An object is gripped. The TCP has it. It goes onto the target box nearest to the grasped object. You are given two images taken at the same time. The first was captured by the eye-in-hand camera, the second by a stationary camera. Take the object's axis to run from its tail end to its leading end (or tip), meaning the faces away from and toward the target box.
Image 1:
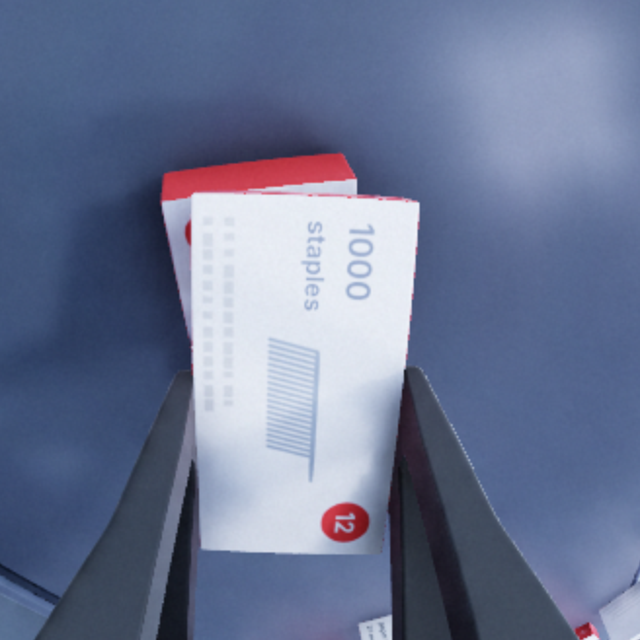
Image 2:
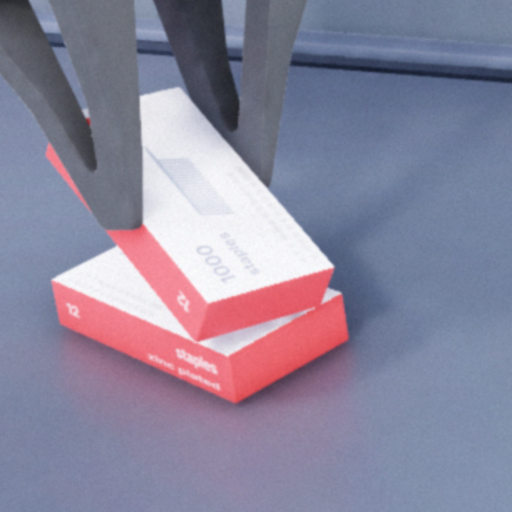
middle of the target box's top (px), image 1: (271, 328)
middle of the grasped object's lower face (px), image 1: (297, 370)
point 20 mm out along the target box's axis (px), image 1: (284, 395)
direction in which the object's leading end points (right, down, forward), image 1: [0.00, -0.37, 0.93]
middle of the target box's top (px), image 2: (192, 285)
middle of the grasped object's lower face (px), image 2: (181, 230)
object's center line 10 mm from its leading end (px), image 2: (190, 198)
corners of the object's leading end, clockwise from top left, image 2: (44, 155), (168, 125), (321, 306), (195, 344)
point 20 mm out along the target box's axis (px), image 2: (180, 211)
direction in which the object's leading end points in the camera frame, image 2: [-0.22, 0.73, 0.65]
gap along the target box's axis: 17.2 mm
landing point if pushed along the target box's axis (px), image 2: (191, 293)
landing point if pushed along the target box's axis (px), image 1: (284, 315)
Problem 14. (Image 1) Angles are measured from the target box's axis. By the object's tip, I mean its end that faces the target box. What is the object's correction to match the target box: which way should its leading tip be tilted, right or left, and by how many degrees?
Left, 4 degrees
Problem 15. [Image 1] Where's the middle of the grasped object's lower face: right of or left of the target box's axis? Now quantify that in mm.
right, 3.4 mm
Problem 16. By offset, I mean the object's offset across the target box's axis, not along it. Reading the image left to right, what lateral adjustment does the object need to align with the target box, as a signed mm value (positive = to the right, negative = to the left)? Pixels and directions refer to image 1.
-3.4 mm
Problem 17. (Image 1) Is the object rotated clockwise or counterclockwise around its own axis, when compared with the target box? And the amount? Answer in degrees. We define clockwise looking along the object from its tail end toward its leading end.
clockwise, 6 degrees
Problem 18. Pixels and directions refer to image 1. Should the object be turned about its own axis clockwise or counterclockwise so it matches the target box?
counterclockwise
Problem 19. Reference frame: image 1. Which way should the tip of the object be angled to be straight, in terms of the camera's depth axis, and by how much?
Toward the camera, 26°
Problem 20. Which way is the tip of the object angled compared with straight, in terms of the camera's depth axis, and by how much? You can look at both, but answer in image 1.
Away from the camera, 26°
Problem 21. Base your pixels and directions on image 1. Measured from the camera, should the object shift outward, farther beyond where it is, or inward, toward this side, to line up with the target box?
Outward
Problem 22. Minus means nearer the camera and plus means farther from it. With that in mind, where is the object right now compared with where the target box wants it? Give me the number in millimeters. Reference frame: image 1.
-2.9 mm
